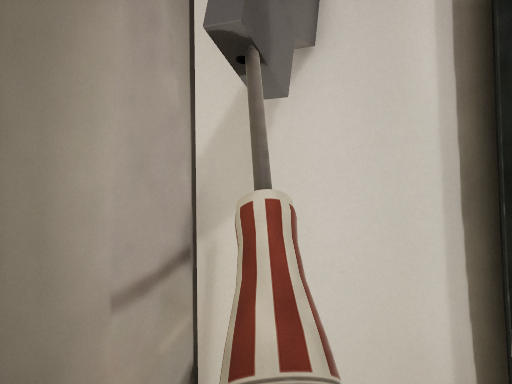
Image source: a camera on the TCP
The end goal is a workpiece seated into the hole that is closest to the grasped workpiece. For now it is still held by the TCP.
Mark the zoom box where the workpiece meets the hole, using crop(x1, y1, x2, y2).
crop(150, 0, 290, 140)
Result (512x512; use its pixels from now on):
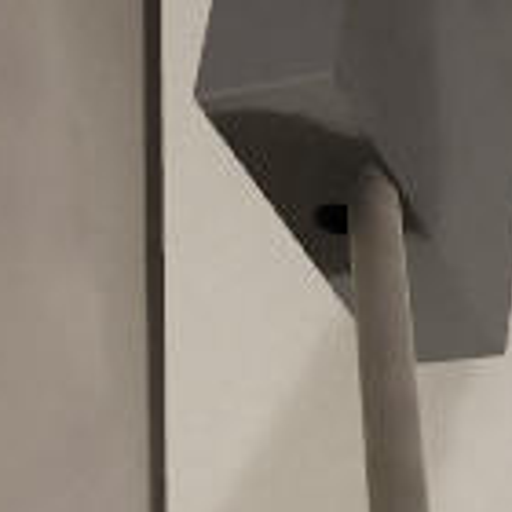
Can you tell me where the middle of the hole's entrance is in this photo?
[339, 219]
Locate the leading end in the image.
[369, 160]
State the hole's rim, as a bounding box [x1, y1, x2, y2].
[313, 203, 366, 235]
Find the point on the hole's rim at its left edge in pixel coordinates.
[313, 214]
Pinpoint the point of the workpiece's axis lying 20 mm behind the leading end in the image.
[378, 280]
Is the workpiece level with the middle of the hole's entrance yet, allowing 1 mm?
yes
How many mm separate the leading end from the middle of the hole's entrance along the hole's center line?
0.7 mm
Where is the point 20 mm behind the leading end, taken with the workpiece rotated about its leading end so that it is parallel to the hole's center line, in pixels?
[345, 318]
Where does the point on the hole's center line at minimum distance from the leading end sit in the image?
[339, 224]
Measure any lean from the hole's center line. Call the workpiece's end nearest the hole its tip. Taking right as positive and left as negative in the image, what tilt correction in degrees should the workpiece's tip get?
8°
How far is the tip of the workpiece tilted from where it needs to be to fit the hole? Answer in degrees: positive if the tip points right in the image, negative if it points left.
-8°
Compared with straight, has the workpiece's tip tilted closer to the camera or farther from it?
Farther from the camera.
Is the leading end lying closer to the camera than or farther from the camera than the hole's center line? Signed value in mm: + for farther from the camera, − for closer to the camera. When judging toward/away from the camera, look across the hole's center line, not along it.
-12.8
